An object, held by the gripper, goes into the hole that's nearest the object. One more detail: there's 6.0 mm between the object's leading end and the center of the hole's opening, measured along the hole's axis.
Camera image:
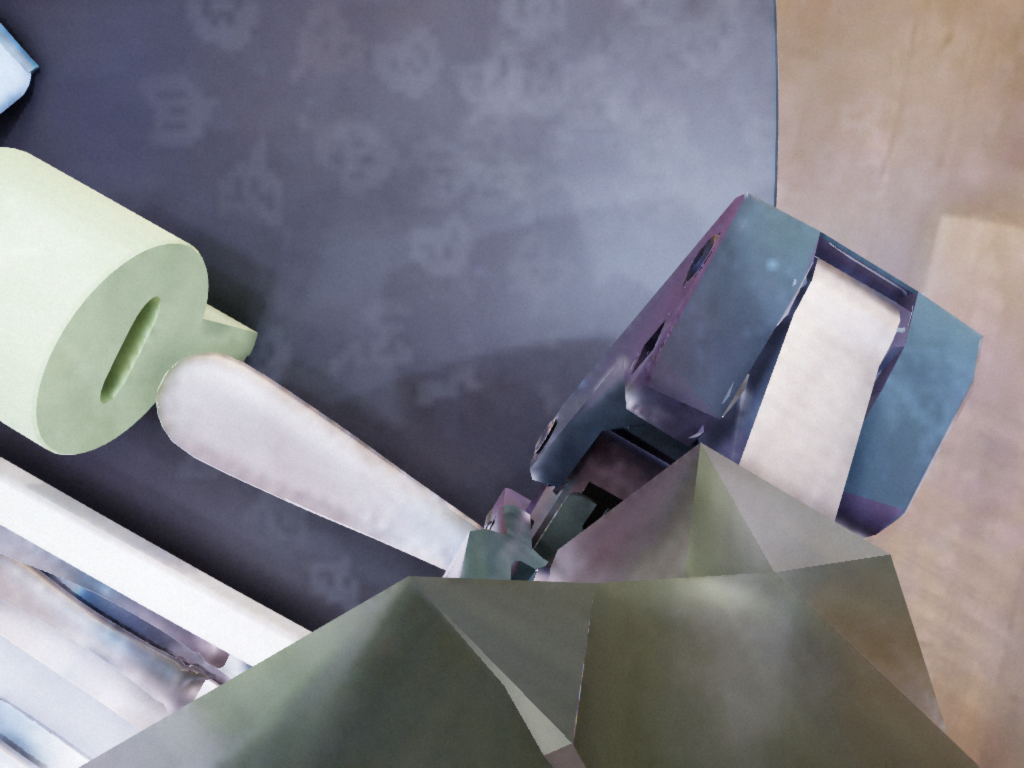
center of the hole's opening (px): (130, 350)
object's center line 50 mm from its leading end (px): (387, 505)
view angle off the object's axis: 74°
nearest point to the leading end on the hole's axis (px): (156, 365)
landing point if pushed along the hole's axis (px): (137, 363)
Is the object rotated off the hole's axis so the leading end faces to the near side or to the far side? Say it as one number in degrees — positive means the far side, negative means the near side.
-9
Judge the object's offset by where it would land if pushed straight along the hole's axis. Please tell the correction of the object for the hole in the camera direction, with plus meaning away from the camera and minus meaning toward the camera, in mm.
-5 mm
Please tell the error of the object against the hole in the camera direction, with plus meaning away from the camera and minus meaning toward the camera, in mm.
+5 mm
